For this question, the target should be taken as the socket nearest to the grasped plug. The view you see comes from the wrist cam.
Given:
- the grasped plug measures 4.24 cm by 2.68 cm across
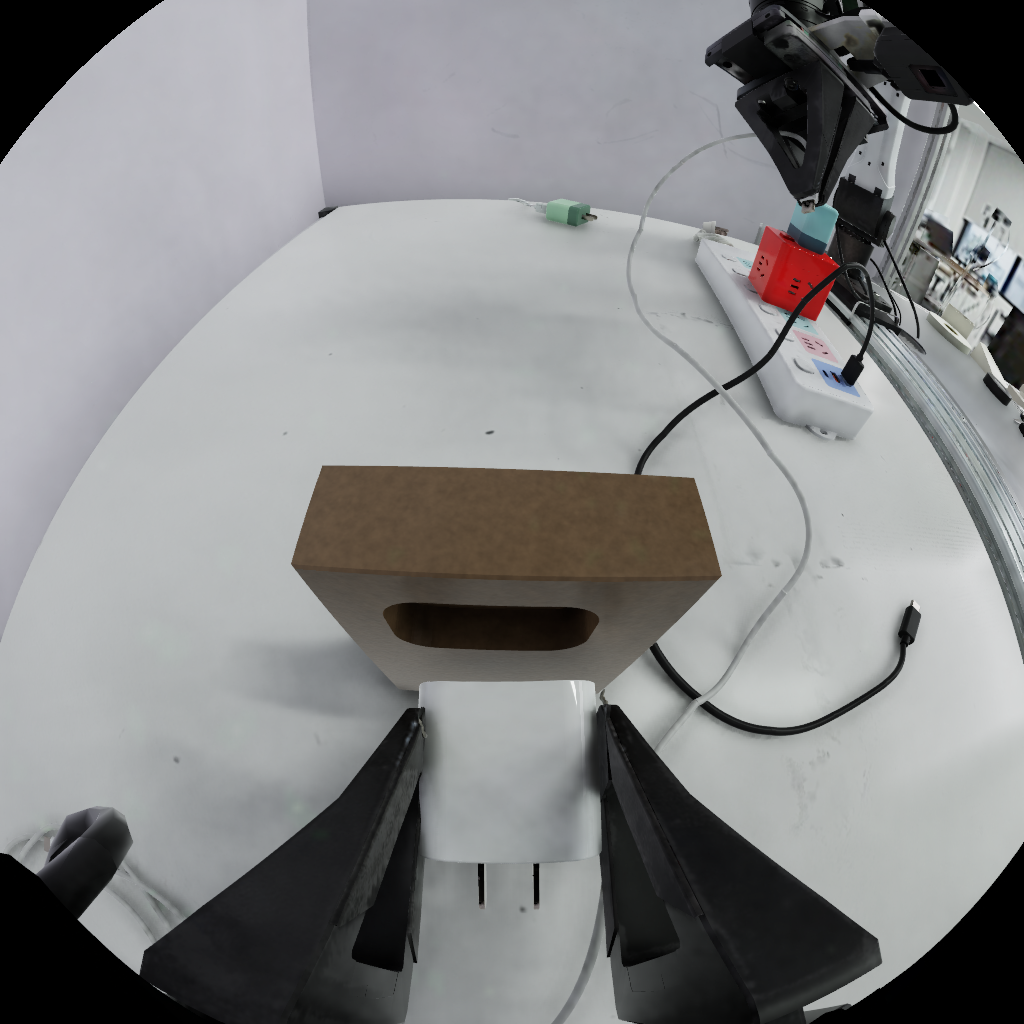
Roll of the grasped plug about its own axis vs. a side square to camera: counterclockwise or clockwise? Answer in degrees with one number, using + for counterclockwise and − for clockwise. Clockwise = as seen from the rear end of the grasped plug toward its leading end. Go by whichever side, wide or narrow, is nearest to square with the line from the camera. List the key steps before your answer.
Across its leading end, its midline runs from (424, 688) to (591, 686)
Square to the camera, that would run from (424, 688) to (590, 687)
So it's rolled about 2° counterclockwise
=> 2

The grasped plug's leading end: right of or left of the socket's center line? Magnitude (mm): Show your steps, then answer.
Leading end at (507, 689), socket at (490, 631)
Gap along the axis ≈ 7.6 mm
Pushed straight in, it lands at (507, 661)
Its miss has a component of 17.2 px right
Scale that way ≈ 4.3 px/mm
Offset = 17.2 / 4.3 = 4.0 mm
=> right, 4.0 mm

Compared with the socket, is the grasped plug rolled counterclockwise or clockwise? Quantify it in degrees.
counterclockwise, 4°

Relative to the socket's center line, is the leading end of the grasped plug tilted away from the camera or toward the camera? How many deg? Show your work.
If it were straight, the grasped plug would be seen about 78° from end-on
It's seen about 82° from end-on
Its rear end leans 82 - 78 = 4° away from the camera, so its leading end points toward the camera
=> toward, 4°

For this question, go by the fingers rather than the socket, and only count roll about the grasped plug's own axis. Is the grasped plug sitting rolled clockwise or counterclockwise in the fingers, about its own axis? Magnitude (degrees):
counterclockwise, 2°

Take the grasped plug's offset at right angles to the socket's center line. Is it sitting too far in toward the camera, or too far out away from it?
Too far out away from it

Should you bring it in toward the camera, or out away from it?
In toward the camera

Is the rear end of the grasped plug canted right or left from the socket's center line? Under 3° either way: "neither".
neither

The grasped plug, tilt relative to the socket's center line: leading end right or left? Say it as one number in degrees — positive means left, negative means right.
1
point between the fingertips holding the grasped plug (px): (507, 730)
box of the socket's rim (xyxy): [382, 602, 598, 650]
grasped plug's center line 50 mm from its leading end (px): (509, 880)
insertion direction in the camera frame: [0.01, -0.81, 0.58]
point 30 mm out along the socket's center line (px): (487, 776)
